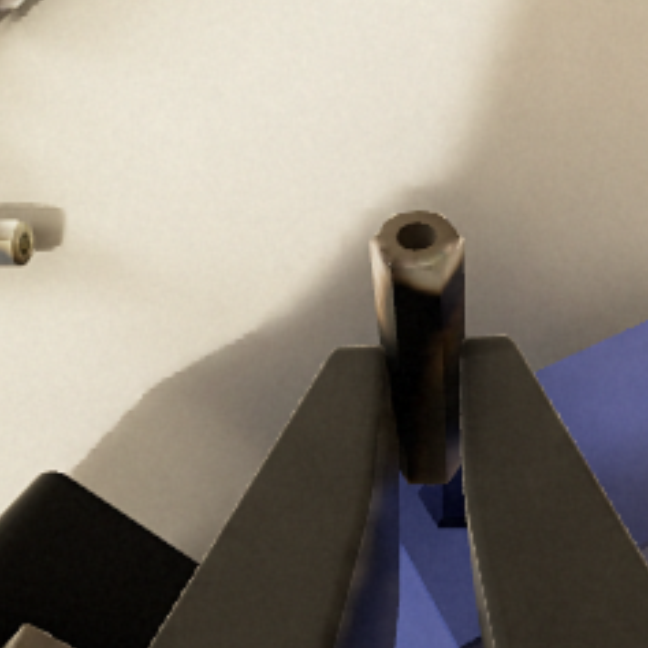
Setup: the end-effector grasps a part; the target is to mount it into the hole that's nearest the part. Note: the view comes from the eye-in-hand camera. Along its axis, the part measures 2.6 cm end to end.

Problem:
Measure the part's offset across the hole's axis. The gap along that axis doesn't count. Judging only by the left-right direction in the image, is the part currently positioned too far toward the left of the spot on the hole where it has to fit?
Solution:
Yes
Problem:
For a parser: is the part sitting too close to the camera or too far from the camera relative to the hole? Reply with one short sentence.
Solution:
It is too close to the camera.
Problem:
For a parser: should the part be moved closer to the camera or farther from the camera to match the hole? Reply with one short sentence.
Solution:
It should be moved farther from the camera.
